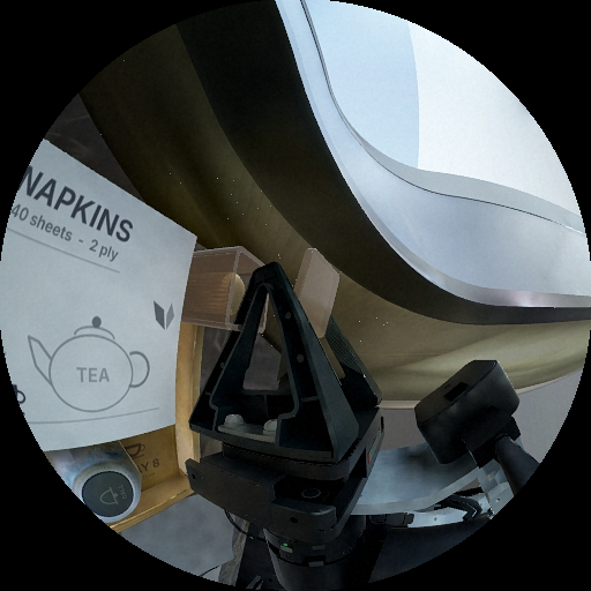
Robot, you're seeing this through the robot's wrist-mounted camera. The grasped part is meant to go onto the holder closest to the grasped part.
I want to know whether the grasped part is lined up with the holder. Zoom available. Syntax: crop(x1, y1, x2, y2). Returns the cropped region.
crop(190, 190, 370, 370)
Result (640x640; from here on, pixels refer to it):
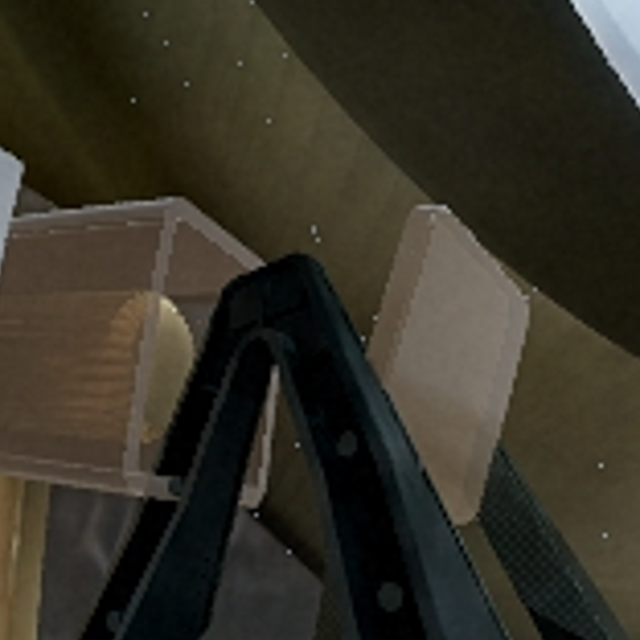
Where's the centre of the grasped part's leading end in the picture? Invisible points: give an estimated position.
(437, 379)
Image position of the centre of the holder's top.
(220, 368)
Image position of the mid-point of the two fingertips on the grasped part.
(355, 330)
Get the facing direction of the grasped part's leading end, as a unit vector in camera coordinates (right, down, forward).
[-0.83, -0.16, 0.53]
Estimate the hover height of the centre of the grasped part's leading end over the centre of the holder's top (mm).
29.4 mm
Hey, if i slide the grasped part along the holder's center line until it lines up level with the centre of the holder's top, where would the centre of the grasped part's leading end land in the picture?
(254, 373)
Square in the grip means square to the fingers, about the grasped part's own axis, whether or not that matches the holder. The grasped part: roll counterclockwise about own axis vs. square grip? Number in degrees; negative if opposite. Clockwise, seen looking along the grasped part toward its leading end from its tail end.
-0.5
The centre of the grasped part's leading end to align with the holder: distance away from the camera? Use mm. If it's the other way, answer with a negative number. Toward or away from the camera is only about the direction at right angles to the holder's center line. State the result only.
-10.7
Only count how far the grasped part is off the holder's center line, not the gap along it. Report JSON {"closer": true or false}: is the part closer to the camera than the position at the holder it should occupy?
{"closer": false}
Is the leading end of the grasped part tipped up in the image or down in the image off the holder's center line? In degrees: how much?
Up, 7.6°
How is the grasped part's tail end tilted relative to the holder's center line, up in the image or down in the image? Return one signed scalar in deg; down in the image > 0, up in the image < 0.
7.6
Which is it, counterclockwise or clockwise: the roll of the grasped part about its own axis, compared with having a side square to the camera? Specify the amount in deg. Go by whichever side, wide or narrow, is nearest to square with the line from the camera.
Clockwise, 10.7°
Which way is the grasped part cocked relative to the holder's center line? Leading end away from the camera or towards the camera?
Away
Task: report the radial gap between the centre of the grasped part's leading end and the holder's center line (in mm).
10.8 mm
